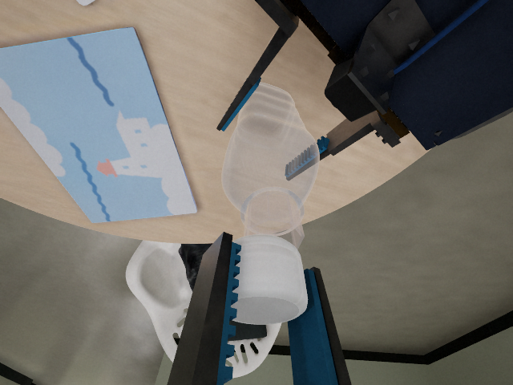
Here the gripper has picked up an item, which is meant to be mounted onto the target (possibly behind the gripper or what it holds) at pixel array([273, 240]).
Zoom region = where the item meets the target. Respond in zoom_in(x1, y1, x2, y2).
zoom_in(180, 170, 350, 340)
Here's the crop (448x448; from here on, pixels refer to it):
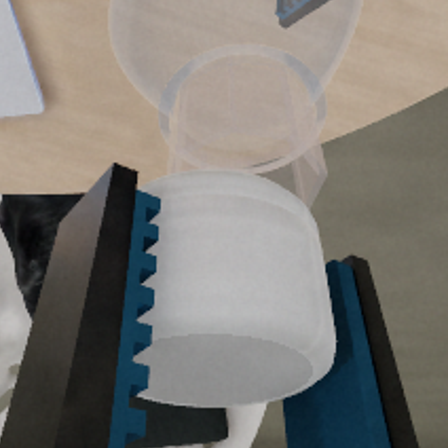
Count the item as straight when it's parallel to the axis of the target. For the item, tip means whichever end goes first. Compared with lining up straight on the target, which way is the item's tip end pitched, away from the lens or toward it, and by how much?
Toward the lens, 6°
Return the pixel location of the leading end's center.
(211, 223)
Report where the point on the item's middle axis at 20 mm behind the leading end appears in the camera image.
(211, 359)
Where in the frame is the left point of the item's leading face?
(112, 226)
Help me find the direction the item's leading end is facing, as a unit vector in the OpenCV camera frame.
[0.01, -0.67, 0.74]
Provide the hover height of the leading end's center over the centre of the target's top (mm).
7.4 mm
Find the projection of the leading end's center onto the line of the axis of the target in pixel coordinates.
(248, 220)
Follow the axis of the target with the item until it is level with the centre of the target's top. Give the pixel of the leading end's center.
(210, 187)
